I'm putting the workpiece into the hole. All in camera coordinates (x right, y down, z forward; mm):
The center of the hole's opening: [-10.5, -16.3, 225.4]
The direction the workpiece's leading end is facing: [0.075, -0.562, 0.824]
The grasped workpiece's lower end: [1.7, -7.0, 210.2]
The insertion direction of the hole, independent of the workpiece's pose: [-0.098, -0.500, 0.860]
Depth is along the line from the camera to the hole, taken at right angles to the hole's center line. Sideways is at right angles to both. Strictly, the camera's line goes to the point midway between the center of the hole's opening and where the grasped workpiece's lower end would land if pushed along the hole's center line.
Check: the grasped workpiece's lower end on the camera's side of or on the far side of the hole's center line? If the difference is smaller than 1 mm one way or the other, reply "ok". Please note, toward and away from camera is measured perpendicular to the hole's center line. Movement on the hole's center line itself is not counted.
Far side
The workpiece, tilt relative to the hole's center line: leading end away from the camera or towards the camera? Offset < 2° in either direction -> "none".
Towards
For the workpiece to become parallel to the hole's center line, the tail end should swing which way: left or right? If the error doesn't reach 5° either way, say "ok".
Right
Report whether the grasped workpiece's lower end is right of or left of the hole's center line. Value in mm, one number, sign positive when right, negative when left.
10.3
